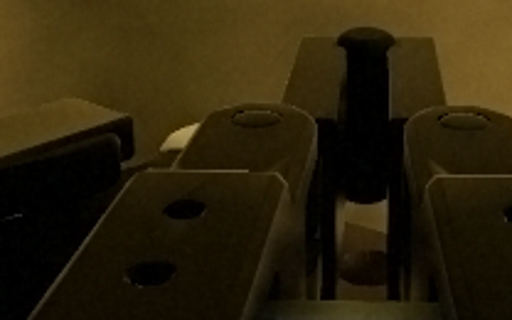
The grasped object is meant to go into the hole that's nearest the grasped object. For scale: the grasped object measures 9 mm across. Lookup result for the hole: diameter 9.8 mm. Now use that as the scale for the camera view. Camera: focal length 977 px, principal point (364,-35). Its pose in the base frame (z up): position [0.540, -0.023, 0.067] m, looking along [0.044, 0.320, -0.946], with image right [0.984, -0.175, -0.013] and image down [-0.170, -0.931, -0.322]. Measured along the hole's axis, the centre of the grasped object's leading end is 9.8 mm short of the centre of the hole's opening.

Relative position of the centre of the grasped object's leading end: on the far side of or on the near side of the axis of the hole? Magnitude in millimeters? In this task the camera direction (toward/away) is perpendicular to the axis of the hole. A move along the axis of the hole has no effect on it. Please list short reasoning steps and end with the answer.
Leading end at (364,194), hole at (368,267)
Gap along the axis ≈ 9.8 mm
Pushed straight in, it lands at (364,255)
Its miss has a component of 12.5 px to the far side
Scale that way ≈ 3.66 px/mm
Offset = 12.5 / 3.66 = 3.4 mm
So: far side, 3.4 mm
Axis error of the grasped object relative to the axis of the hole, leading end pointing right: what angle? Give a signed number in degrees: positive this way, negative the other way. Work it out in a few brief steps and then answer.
Leading end at (364,194)
20 mm back along its center line: (366,64)
If it were straight, that would be at (365,64)
The difference has a component of 0.9 px right
At about 7.13 px/mm, that's 0.9 / 7.13 = 0.1 mm
Its rear end leans asin(0.1 / 20) = 0° that way
So: 0
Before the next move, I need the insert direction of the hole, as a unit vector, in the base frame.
[-0.16, -0.83, -0.54]
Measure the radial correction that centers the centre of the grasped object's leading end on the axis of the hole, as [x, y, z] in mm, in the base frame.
[0.3, -1.9, 2.9]
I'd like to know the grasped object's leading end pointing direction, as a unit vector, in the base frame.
[-0.16, -0.82, -0.55]
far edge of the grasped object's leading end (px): (365,180)
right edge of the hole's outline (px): (403,267)
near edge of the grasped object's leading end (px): (364,209)
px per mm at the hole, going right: 6.9
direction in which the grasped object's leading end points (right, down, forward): [-0.01, 0.97, 0.25]
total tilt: 1 degree
